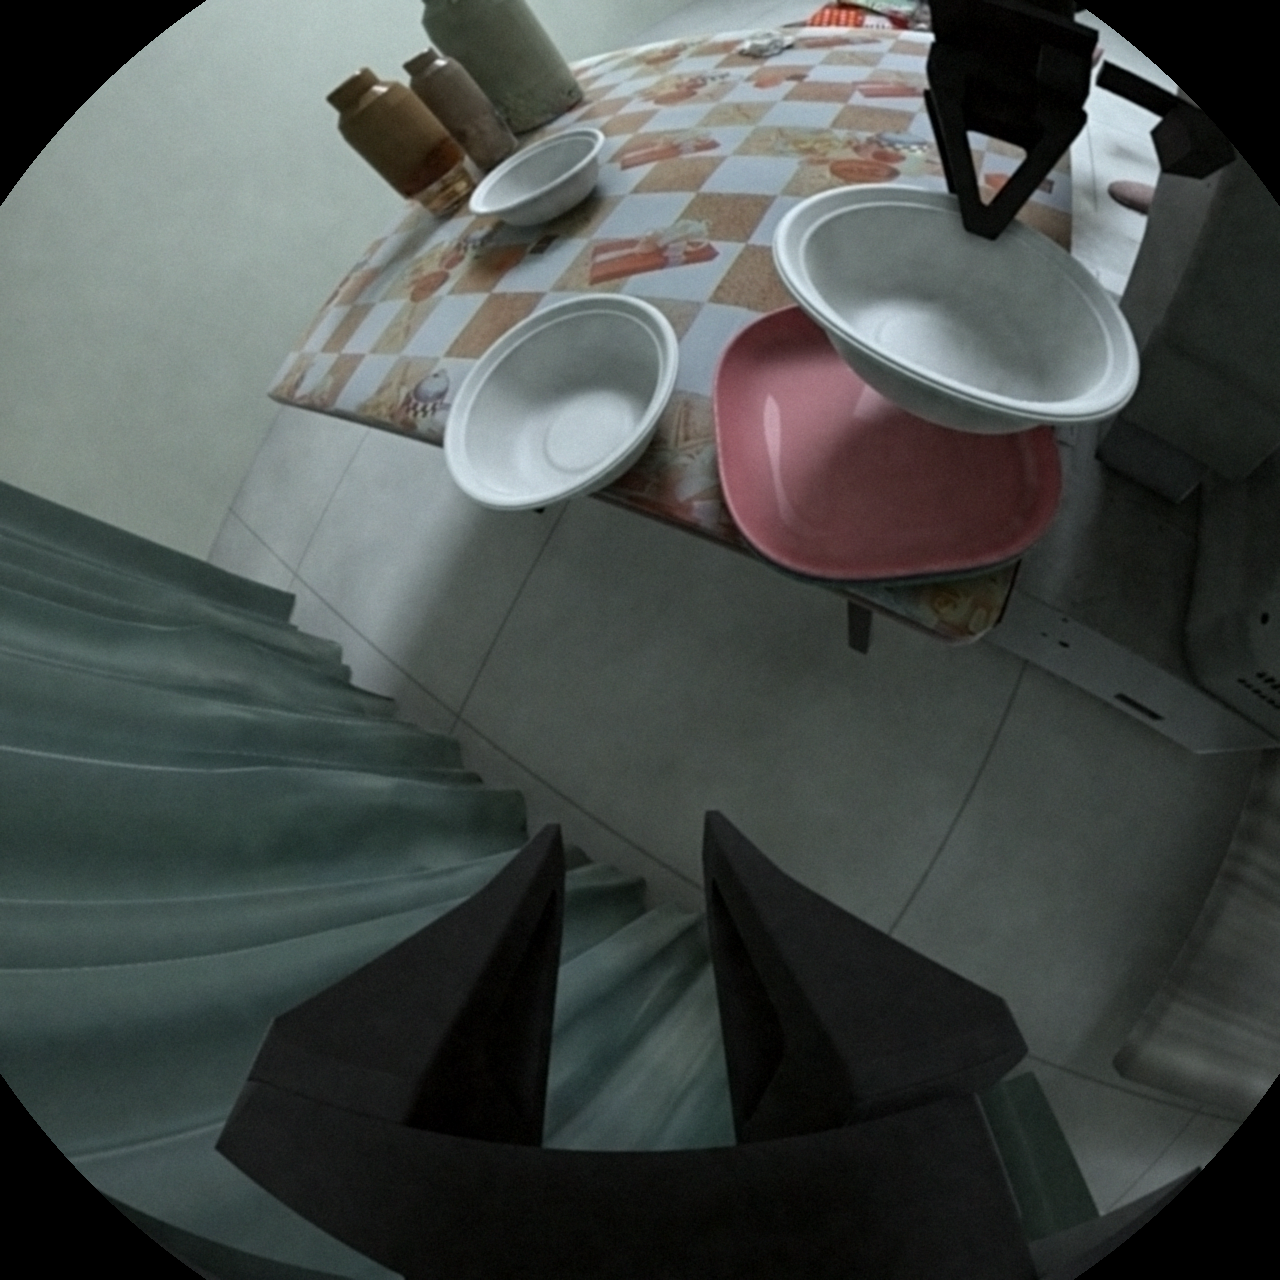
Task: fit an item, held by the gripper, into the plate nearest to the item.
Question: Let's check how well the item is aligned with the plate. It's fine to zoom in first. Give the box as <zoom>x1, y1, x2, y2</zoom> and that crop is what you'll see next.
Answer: <zoom>600, 170, 1280, 850</zoom>
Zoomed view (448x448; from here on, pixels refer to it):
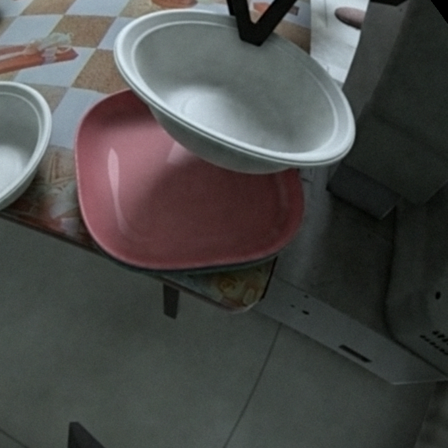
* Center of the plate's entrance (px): (186, 157)
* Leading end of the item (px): (225, 120)
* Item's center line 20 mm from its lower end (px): (233, 96)
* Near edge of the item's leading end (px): (225, 166)
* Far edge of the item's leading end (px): (223, 85)
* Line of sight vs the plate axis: 36°
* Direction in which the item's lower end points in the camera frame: [0.19, 0.29, 0.94]
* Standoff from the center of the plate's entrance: 15.5 mm
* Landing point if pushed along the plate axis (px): (223, 136)

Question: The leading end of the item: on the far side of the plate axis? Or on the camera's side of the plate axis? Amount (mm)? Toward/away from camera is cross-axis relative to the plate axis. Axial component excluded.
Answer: 21.9 mm to the far side

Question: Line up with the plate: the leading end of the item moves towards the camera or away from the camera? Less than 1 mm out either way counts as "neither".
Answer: Towards

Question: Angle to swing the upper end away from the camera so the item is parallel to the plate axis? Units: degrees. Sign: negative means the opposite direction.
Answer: -7

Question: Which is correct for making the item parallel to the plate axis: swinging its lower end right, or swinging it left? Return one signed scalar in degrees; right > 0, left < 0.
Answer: 10

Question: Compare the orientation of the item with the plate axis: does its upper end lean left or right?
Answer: Right

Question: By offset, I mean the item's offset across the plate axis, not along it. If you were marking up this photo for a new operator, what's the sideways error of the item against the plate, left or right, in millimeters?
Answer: Right, 23.1 mm

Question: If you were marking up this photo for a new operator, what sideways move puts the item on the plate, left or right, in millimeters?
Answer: Left, 23.1 mm
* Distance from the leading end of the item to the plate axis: 31.9 mm
